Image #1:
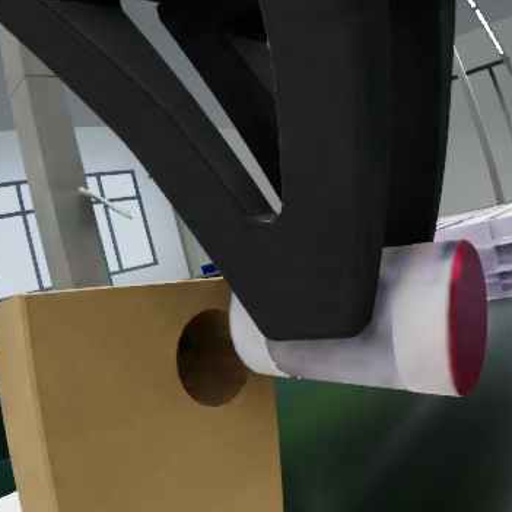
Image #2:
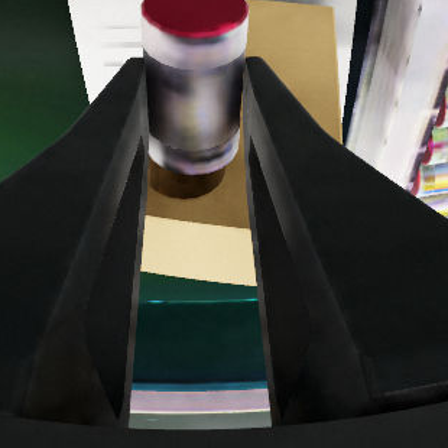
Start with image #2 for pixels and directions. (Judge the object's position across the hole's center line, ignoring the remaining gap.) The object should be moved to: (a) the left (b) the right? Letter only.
a

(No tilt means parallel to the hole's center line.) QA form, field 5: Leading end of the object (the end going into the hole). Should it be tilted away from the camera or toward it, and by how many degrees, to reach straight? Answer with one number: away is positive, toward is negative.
5°

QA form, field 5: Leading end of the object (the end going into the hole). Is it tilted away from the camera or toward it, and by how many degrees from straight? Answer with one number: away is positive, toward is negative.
-5°

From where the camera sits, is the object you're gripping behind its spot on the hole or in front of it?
In front

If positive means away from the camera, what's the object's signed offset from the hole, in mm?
-7.5 mm

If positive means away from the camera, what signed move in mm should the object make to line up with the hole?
+7.5 mm
